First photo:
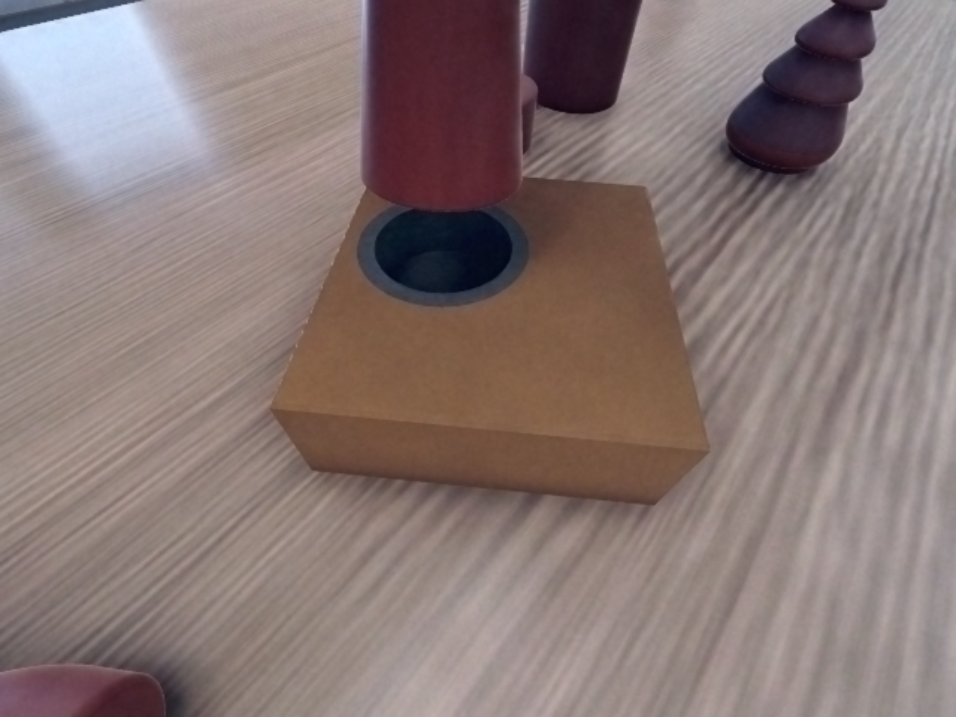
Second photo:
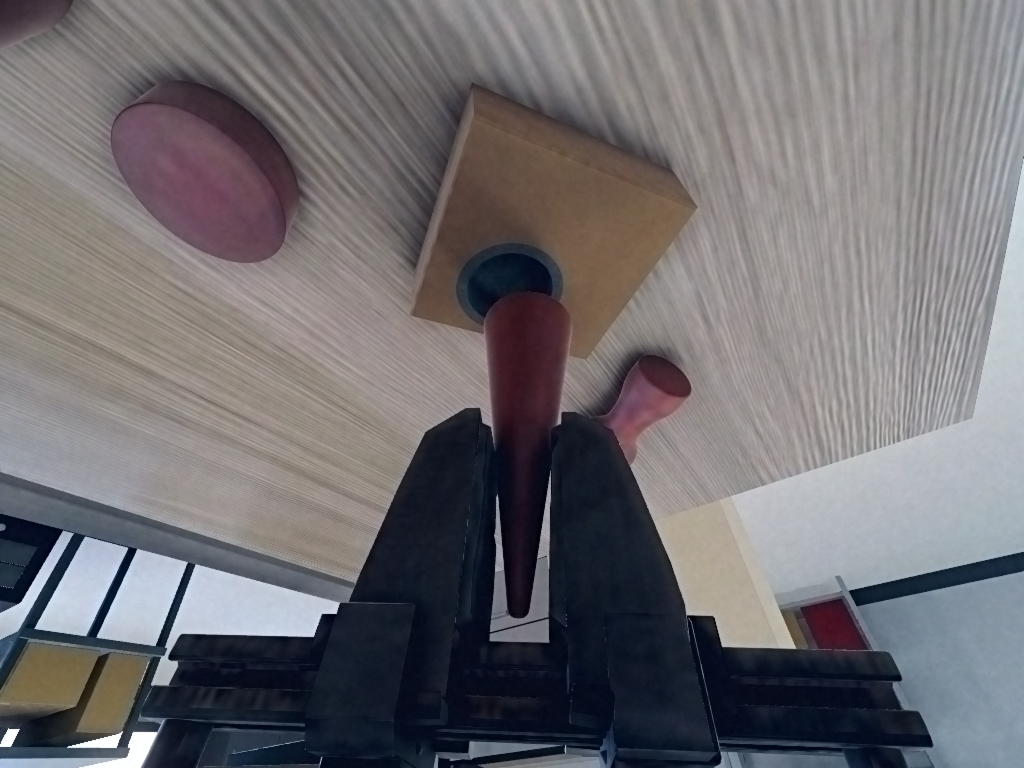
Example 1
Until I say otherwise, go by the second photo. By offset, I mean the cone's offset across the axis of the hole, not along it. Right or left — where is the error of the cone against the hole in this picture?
Right
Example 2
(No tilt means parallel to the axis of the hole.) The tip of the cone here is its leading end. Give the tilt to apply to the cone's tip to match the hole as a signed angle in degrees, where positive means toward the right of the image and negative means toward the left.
-6°
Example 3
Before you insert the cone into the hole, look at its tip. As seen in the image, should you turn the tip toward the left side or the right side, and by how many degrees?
The left side, 6 degrees
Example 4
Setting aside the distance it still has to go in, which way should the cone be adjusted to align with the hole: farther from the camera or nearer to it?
Nearer
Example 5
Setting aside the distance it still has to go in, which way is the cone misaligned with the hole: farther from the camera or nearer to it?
Farther
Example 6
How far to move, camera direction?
1.0 mm toward the camera.
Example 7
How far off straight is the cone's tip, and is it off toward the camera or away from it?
5°, away from the camera
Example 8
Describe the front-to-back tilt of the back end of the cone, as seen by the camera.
Leaning toward the camera
